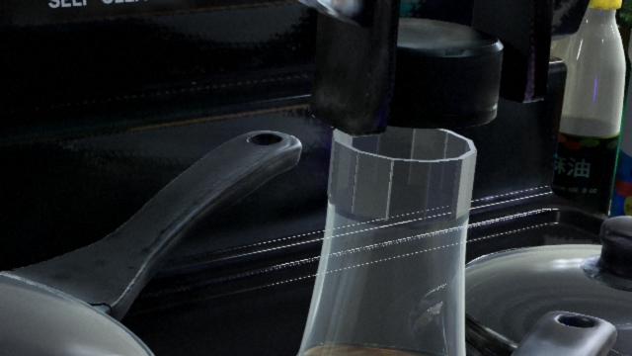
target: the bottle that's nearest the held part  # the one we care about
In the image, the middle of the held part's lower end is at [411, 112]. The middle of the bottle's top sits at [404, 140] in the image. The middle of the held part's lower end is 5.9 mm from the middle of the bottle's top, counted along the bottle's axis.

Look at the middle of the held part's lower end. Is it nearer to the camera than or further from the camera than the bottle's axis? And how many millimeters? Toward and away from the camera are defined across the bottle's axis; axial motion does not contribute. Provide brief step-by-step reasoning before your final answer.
Bottom at [411, 112], bottle at [404, 140]
Gap along the axis ≈ 5.9 mm
Pushed straight on, it lands at [409, 136]
Its miss has a component of 4.9 px further from the camera
Scale that way ≈ 1.11 px/mm
Offset = 4.9 / 1.11 = 4.4 mm
So: 4.4 mm further
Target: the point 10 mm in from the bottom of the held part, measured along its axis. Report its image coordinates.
[415, 72]
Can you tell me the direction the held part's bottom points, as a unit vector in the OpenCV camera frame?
[-0.07, 0.95, 0.29]
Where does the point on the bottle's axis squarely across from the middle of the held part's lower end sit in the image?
[407, 117]
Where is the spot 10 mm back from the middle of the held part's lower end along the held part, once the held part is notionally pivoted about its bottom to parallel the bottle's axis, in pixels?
[415, 72]
